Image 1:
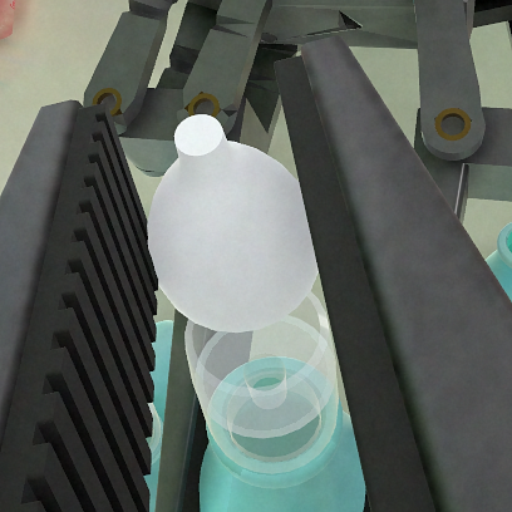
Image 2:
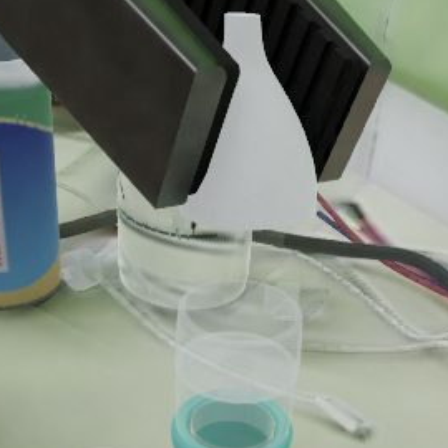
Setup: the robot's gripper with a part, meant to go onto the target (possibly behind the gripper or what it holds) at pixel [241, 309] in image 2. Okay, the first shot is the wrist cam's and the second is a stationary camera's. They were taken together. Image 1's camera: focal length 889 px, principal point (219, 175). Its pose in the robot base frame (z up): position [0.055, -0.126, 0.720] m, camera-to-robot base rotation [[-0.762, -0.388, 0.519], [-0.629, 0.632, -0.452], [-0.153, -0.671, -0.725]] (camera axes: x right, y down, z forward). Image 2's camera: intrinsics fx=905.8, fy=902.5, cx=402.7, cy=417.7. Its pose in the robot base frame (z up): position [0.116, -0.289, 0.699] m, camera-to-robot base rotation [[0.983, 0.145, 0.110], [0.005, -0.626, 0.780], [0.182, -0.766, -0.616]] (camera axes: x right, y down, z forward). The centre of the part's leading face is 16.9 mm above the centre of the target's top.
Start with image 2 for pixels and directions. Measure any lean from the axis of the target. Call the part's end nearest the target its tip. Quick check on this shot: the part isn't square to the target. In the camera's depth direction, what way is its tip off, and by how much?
Toward the camera, 10°

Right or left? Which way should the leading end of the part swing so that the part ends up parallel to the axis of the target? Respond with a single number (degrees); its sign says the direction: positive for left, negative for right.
6

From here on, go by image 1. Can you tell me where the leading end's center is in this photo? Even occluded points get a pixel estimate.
(238, 254)

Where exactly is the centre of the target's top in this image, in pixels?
(255, 329)

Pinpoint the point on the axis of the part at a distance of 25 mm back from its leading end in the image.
(201, 140)

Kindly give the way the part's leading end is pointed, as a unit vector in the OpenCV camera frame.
[0.16, 0.50, 0.85]

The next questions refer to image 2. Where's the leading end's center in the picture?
(247, 210)

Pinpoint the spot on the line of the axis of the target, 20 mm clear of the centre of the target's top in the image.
(251, 191)

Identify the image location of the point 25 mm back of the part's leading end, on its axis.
(242, 23)

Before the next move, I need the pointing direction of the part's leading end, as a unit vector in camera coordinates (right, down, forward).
[-0.06, 0.87, 0.49]

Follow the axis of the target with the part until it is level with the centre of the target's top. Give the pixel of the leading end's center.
(239, 307)

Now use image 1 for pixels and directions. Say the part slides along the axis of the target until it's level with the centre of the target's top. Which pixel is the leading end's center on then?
(256, 332)
